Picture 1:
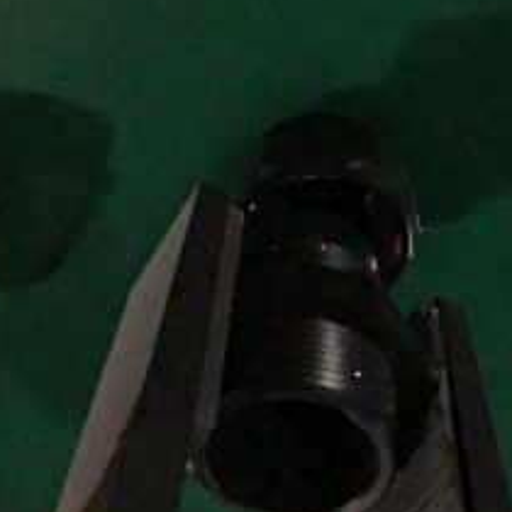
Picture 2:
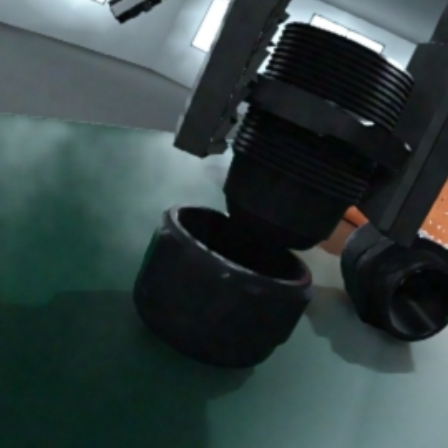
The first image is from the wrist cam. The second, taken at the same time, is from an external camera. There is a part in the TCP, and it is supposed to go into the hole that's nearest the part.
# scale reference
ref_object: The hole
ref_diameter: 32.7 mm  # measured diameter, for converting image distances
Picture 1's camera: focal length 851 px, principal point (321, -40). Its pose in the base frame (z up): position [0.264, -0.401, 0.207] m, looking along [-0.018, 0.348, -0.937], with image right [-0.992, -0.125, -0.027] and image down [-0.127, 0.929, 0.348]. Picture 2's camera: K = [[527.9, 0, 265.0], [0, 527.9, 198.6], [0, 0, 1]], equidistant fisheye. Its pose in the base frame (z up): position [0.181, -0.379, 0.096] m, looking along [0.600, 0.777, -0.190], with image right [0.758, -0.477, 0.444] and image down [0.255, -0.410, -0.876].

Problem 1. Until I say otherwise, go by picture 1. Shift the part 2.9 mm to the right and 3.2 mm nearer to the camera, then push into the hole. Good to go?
Not yet. That move goes the wrong way. Tilt the part's rear end 4° nearer to the camera, pivoting on its leading end. Move the part 2.9 mm to the right and 3.2 mm further from the camera. Then slide it straight in.
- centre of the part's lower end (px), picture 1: (306, 249)
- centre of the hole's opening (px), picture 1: (320, 245)
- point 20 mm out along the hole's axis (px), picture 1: (317, 316)
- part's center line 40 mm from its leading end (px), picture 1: (293, 429)
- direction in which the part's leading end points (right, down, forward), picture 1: [0.03, -0.41, 0.91]
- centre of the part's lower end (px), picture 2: (267, 231)
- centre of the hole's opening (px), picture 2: (242, 241)
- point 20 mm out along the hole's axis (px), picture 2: (280, 166)
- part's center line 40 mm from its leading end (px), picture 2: (340, 74)
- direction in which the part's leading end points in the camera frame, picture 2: [-0.41, 0.90, 0.14]
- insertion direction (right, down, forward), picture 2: [-0.44, 0.88, 0.19]
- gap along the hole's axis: 5.3 mm
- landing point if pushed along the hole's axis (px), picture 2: (258, 250)
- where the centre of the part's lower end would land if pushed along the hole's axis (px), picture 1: (307, 232)
